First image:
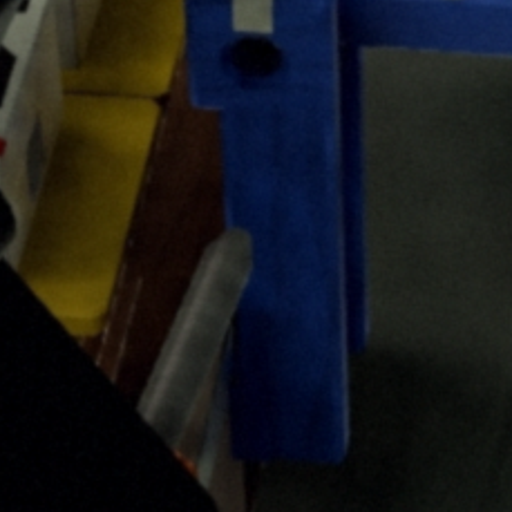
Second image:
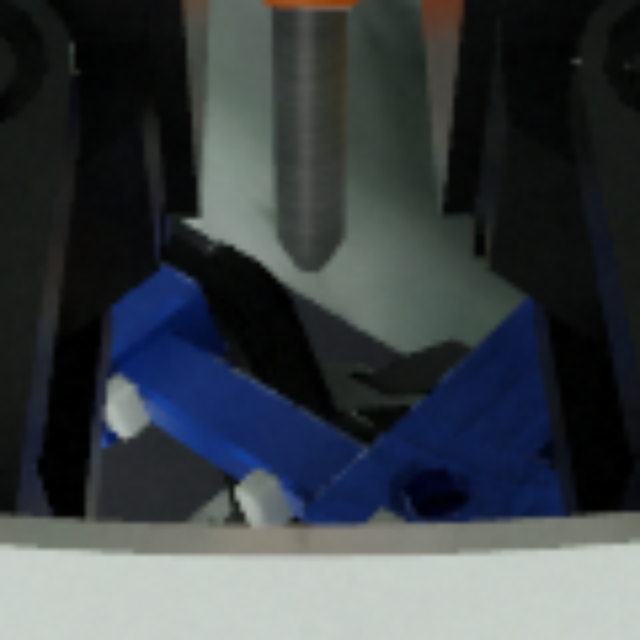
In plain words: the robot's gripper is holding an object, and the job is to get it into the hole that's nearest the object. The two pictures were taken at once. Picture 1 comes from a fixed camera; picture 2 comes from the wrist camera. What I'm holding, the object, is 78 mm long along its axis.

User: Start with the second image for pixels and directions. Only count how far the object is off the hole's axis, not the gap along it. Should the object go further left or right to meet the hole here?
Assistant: right
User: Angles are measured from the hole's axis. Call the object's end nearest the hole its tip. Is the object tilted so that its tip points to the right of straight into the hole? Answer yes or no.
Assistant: no
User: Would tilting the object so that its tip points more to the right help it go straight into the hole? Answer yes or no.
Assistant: yes
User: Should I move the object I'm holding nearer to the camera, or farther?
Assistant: I should move it nearer.
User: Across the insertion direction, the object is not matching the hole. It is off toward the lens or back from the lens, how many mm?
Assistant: Back from the lens, 2.4 mm.
